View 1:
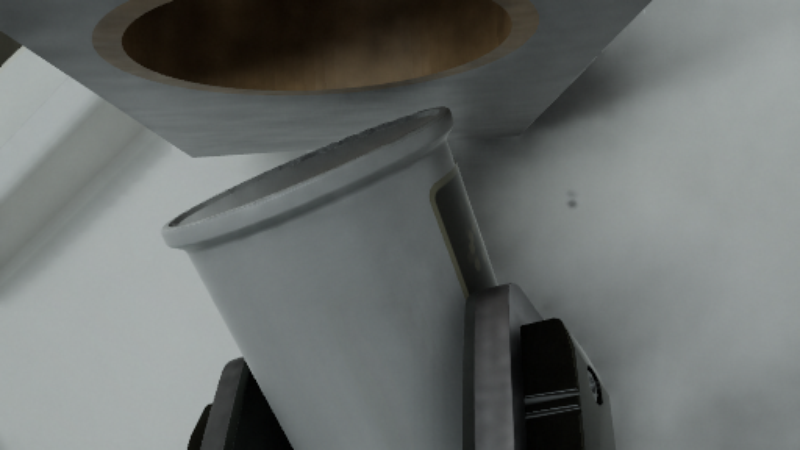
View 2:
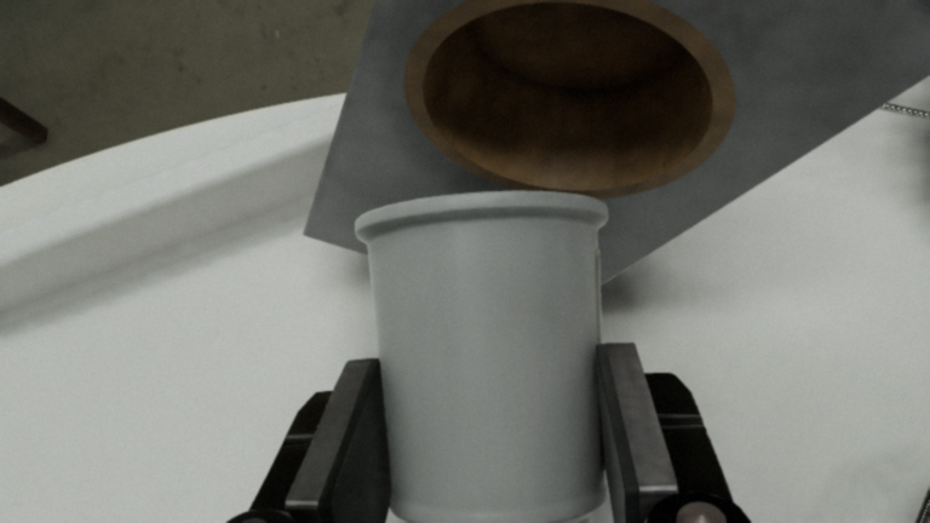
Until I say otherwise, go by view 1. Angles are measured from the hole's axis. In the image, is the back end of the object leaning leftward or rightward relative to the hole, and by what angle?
Rightward, 20°
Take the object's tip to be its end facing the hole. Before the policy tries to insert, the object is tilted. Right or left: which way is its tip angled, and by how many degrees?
Left, 20 degrees
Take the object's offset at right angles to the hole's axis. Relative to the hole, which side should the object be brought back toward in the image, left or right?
Right
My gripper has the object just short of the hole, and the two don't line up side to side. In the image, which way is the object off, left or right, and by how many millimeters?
Left, 3.3 mm
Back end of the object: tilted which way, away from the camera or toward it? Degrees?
Away from the camera, 13°
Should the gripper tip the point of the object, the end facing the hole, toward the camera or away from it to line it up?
Away from it
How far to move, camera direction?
21.5 mm toward the camera.
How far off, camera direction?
21.5 mm too far from the camera.
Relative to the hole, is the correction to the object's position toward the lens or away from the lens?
Toward the lens
